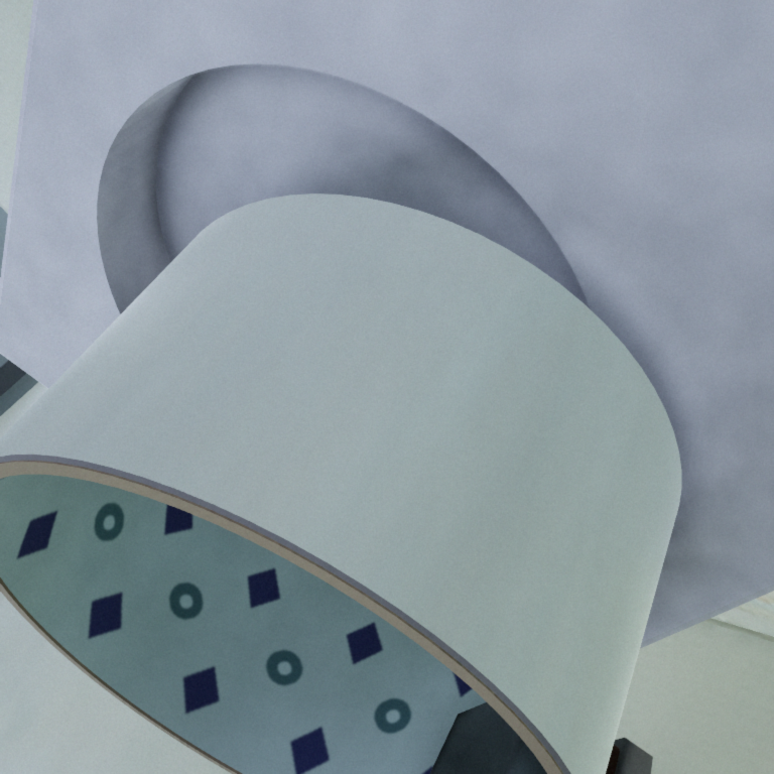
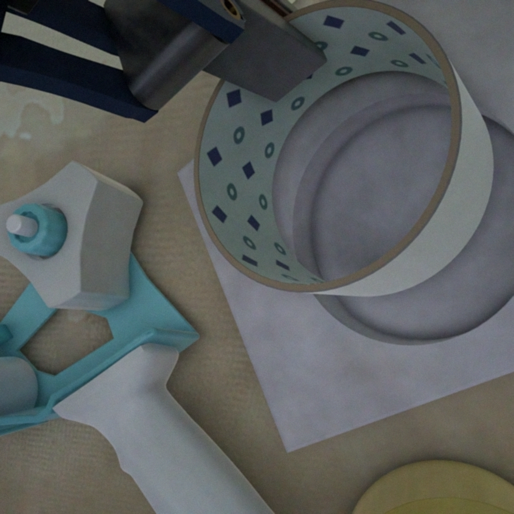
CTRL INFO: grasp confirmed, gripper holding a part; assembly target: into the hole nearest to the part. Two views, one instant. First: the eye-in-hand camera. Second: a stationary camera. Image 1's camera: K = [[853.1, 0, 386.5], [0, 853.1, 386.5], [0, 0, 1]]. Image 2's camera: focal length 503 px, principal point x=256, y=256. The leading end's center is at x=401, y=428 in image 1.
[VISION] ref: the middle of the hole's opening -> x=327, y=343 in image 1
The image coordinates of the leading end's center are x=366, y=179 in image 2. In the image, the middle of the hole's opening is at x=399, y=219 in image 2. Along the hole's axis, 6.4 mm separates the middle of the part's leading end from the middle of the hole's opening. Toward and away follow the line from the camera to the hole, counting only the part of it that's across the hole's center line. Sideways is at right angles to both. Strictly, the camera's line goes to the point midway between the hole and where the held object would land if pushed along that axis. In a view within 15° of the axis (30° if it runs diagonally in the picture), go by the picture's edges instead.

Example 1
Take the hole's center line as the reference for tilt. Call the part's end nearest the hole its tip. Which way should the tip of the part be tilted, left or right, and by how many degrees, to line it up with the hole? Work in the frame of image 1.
Right, 3 degrees
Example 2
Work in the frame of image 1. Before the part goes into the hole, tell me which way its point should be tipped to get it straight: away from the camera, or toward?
Away
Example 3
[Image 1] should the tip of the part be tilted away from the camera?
yes
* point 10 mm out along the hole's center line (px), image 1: x=294, y=383
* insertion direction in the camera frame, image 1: [0.43, -0.62, 0.65]
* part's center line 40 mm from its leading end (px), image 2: x=312, y=149
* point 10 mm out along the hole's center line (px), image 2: x=389, y=217
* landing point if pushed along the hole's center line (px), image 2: x=373, y=182
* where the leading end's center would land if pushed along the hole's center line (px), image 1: x=418, y=401
